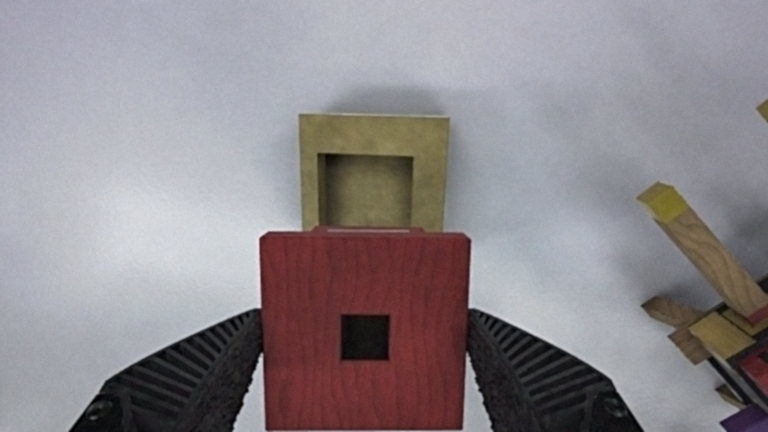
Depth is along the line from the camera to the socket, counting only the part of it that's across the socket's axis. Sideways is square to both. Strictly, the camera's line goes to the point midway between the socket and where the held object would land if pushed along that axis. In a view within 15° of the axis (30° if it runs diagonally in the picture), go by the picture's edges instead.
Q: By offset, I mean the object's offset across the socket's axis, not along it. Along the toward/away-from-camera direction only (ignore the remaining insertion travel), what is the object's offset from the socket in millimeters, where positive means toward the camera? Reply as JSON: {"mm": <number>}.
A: {"mm": -22.6}

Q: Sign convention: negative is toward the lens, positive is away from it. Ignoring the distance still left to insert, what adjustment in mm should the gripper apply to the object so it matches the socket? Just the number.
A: -22.6

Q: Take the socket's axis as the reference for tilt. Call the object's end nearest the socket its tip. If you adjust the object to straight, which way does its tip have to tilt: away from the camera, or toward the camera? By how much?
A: Toward the camera, 9.9 degrees

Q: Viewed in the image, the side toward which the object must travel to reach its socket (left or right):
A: Left

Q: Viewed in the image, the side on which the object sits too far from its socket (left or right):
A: Right

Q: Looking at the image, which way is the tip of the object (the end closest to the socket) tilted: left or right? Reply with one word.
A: left

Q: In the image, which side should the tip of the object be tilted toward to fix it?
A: Right
